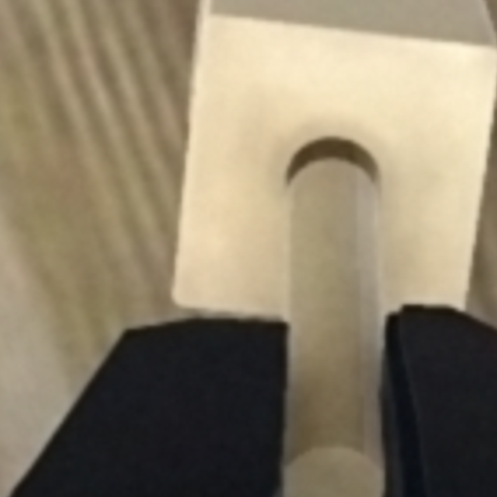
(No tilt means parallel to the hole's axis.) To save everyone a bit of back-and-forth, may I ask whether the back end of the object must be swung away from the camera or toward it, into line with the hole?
Toward
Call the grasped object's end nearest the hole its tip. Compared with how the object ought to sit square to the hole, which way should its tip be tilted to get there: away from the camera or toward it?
Away from the camera
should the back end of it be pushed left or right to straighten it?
right
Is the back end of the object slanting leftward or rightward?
It slants leftward.
